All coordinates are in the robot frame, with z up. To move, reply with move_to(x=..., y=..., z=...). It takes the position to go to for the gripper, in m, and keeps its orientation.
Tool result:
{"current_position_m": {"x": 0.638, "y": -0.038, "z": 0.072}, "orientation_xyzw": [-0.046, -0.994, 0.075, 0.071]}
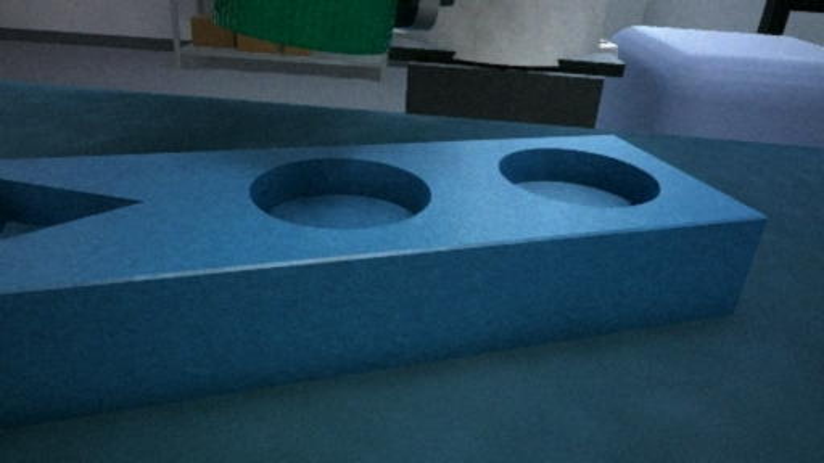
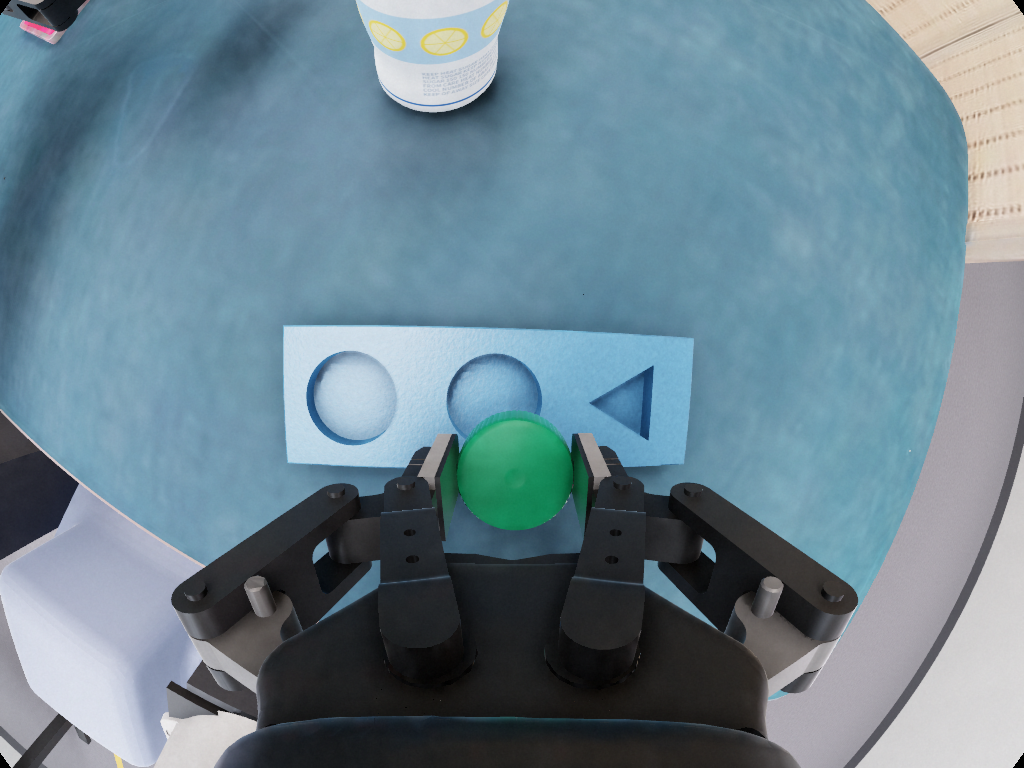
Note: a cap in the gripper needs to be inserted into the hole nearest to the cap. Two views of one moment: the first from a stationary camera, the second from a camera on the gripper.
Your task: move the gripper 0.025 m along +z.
move_to(x=0.638, y=-0.038, z=0.097)

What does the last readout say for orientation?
[-0.046, -0.994, 0.075, 0.071]
